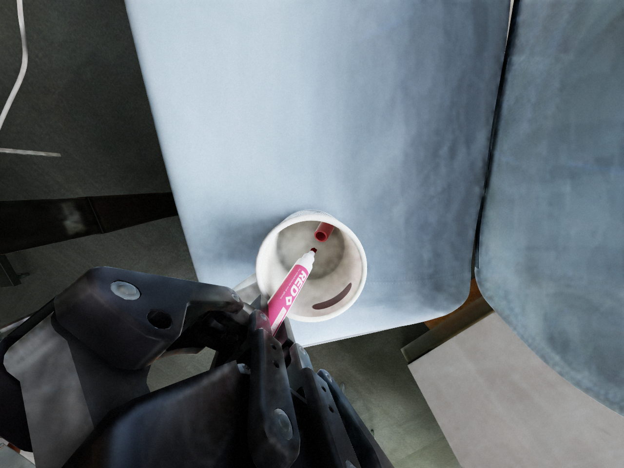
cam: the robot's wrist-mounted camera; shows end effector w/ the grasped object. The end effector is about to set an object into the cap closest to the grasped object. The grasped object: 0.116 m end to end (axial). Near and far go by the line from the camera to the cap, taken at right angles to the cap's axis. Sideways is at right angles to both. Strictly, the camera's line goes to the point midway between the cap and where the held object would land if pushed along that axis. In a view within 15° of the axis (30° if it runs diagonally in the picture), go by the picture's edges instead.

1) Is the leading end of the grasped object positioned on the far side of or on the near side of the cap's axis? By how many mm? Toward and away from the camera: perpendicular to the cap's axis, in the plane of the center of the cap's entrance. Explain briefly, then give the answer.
Leading end at (315, 248), cap at (320, 236)
Gap along the axis ≈ 25.5 mm
Pushed straight in, it lands at (322, 235)
Its miss has a component of 1.5 px to the near side
Scale that way ≈ 0.67 px/mm
Offset = 1.5 / 0.67 = 2.2 mm
Answer: 2.2 mm to the near side

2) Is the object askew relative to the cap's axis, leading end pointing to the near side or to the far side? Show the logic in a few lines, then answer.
If it were straight, the object would be seen about 43° from end-on
It's seen about 45° from end-on
Its rear end leans 45 - 43 = 2° to the far side, so its leading end points to the near side
Answer: Near side
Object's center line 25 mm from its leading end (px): (305, 264)
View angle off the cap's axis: 39 deg
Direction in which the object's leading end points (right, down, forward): [0.39, -0.54, 0.75]
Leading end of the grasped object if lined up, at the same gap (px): (312, 249)
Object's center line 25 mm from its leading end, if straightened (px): (305, 264)
